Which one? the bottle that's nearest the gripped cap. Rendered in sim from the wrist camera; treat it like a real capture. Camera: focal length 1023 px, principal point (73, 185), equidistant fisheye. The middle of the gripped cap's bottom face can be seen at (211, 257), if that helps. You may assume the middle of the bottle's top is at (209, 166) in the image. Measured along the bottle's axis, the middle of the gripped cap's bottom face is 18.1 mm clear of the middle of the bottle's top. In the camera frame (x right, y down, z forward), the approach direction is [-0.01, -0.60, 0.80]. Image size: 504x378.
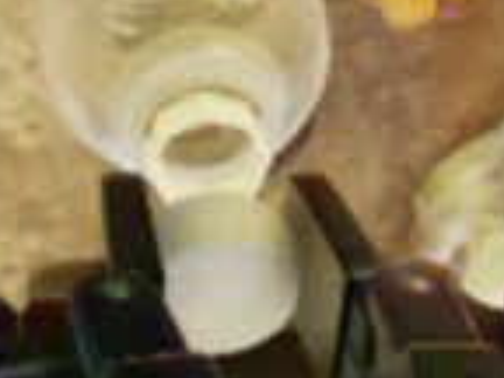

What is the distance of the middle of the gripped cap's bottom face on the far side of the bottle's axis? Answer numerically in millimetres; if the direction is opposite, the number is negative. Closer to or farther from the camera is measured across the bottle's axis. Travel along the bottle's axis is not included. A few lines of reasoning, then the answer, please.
Leading end at (211, 257), bottle at (209, 166)
Gap along the axis ≈ 18.1 mm
Pushed straight on, it lands at (201, 192)
Its miss has a component of 24.5 px to the far side
Scale that way ≈ 4.35 px/mm
Offset = 24.5 / 4.35 = 5.6 mm
So: 5.6

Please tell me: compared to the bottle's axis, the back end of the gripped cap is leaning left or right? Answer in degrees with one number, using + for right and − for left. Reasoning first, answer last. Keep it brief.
Leading end at (211, 257)
10 mm back along its center line: (219, 296)
If it were straight, that would be at (218, 297)
The difference has a component of 1.4 px right
At about 6.11 px/mm, that's 1.4 / 6.11 = 0.2 mm
Its back end leans asin(0.2 / 10) = 1° that way, so its leading end points left
So: 1

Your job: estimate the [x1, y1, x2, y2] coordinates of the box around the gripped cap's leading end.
[130, 190, 292, 317]

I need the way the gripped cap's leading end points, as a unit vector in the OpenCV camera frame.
[-0.02, -0.58, 0.82]
